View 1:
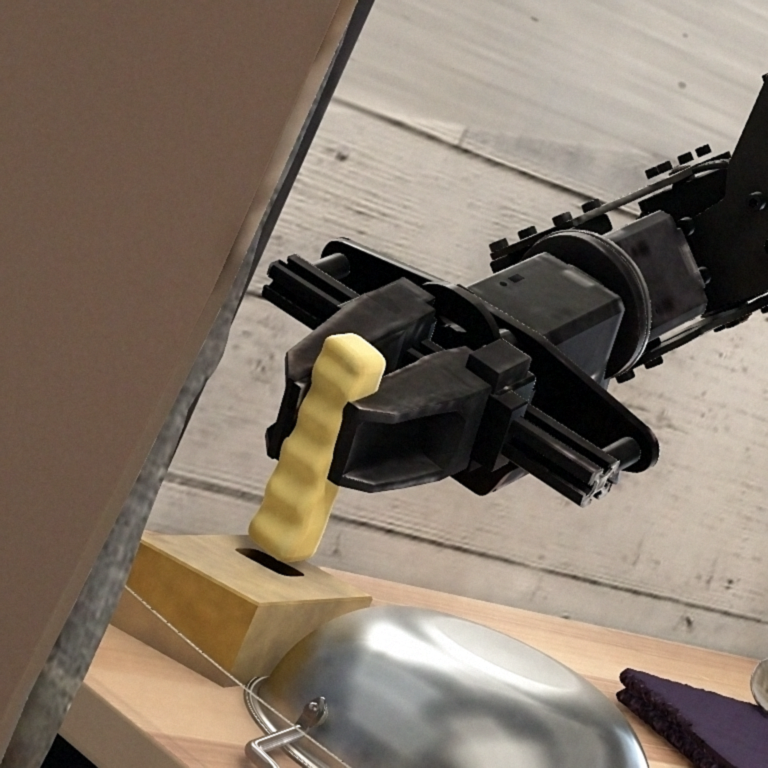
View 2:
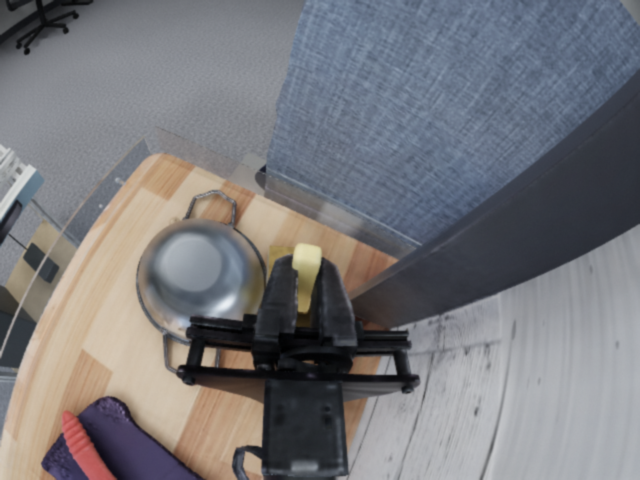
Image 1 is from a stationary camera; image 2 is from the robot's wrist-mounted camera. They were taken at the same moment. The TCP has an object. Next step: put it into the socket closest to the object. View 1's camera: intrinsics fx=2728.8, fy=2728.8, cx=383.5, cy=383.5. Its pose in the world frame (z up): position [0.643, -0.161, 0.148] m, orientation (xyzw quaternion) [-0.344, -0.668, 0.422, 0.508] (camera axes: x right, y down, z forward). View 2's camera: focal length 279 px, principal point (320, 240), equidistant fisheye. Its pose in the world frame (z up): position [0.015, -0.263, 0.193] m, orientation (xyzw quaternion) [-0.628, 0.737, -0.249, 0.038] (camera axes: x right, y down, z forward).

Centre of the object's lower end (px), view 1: (278, 549)
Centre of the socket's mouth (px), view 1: (269, 562)
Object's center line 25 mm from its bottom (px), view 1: (314, 457)
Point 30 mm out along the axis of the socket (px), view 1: (320, 443)
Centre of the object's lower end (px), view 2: (298, 304)
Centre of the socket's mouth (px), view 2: (297, 304)
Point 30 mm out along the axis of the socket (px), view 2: (307, 293)
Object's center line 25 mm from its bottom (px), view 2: (302, 284)
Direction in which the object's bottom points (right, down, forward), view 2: [-0.16, 0.64, 0.75]
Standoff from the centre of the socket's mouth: 3.5 mm
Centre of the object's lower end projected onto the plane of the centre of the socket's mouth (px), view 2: (297, 305)
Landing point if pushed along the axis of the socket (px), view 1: (272, 562)

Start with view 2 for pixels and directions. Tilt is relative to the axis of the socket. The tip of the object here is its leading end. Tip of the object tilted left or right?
Right

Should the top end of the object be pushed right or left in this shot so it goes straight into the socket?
Right.

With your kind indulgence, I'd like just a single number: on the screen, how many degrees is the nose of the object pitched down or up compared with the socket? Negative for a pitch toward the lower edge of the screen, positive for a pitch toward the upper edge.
-15.0°

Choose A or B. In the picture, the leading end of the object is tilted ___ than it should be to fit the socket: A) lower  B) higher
A

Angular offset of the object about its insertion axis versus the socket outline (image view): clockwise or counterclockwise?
clockwise

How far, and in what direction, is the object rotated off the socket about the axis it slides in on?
10.2 degrees clockwise

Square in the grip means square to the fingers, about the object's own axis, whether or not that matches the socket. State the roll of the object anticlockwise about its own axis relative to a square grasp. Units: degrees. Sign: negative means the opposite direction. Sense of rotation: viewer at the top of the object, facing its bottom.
-6.1

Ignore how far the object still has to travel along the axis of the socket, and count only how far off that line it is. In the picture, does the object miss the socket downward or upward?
It misses downward in the picture.

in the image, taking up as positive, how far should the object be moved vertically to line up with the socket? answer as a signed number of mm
+0.9 mm

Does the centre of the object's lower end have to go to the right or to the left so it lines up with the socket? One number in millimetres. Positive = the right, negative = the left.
0.3
